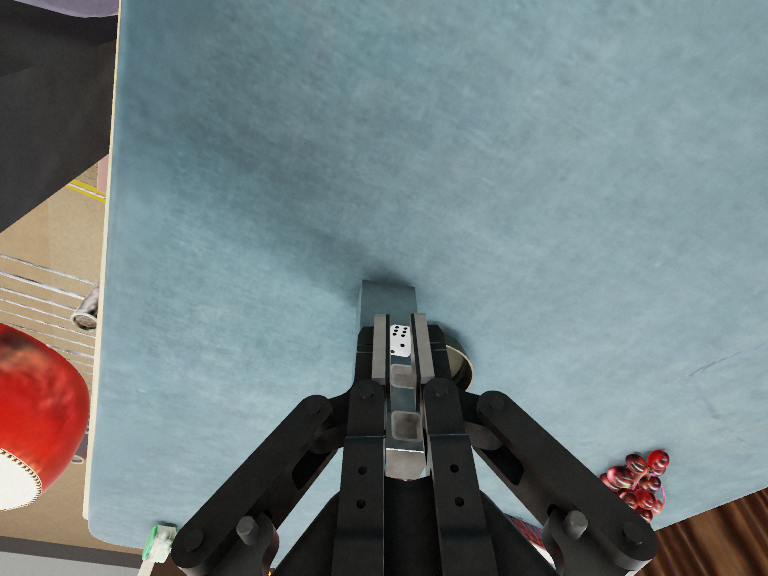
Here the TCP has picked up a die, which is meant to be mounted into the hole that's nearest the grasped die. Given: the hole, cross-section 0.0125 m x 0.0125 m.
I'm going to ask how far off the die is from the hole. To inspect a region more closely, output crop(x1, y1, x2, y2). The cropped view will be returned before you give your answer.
crop(330, 330, 440, 440)
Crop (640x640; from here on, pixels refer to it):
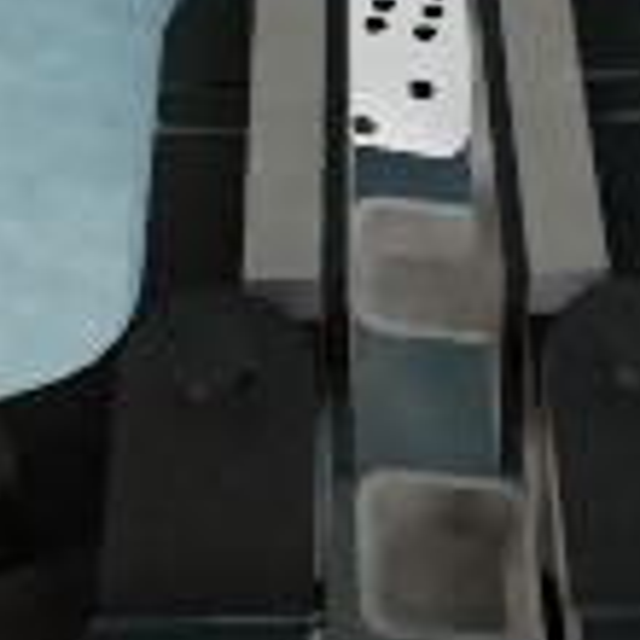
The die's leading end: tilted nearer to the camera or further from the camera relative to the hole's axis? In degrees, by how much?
3° nearer
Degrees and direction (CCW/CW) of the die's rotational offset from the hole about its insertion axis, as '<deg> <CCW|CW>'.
16 CW
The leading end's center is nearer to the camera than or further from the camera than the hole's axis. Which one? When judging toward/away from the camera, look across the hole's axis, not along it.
Nearer
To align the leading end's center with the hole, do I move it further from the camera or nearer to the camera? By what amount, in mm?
4.3 mm further
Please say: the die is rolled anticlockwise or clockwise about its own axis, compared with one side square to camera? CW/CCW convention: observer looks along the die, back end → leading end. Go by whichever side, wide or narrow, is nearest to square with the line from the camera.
Clockwise
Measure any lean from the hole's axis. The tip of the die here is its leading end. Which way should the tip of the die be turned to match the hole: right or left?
Left
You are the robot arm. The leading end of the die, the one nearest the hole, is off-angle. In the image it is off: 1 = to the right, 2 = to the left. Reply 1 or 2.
1
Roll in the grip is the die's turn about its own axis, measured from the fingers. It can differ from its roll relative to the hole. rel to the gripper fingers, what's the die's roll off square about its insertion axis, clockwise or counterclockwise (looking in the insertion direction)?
clockwise
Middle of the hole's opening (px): x=432, y=268
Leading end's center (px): x=409, y=114
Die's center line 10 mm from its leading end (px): x=408, y=18
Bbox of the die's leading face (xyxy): [328, 61, 487, 170]
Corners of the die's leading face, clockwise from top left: x=361, y=61, x=487, y=80, x=460, y=170, x=328, y=149
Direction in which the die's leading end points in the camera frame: [0.03, 0.83, 0.55]
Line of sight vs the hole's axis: 40°
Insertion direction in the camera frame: [-0.19, 0.75, 0.63]
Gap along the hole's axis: 22.1 mm
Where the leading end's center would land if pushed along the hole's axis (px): x=354, y=281
